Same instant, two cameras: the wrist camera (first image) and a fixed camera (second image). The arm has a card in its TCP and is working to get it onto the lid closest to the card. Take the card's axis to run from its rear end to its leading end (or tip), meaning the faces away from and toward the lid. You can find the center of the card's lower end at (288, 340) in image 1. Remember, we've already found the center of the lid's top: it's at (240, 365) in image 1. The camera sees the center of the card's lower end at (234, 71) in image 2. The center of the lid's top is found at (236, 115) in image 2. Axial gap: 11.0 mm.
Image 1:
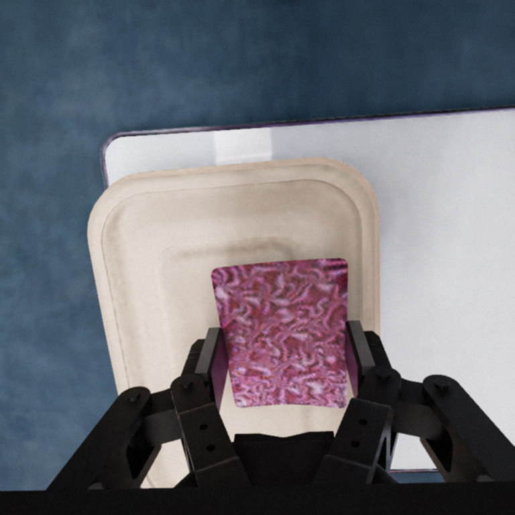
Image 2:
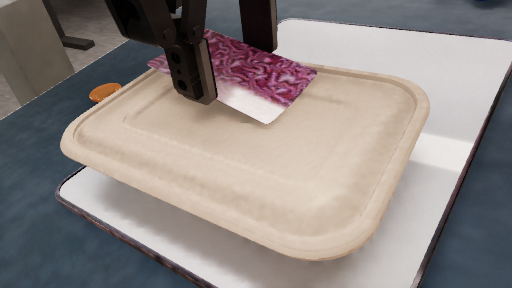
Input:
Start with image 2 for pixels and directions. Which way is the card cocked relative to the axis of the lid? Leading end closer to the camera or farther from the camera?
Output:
Farther
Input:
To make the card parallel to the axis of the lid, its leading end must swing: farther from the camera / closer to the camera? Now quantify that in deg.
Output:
Closer, 9°
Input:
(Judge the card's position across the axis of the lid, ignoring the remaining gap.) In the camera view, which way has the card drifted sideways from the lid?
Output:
To the right
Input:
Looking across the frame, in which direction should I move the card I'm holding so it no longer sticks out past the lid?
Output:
To the left.
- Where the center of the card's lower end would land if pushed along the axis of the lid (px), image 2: (237, 87)
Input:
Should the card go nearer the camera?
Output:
Yes
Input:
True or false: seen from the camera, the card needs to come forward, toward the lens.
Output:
True
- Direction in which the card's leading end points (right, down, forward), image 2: [-0.05, 0.71, 0.71]
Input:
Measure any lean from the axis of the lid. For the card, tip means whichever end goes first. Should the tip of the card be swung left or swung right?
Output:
It should be swung right.
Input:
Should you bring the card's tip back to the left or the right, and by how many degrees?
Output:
The right, 11°
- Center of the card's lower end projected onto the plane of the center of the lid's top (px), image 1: (288, 329)
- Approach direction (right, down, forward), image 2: [0.16, 0.78, 0.60]
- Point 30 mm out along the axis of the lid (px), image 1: (233, 400)
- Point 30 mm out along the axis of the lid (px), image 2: (225, 67)
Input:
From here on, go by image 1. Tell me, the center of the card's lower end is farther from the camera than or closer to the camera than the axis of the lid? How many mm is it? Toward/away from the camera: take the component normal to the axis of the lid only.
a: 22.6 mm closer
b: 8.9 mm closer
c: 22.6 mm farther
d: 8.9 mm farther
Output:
a
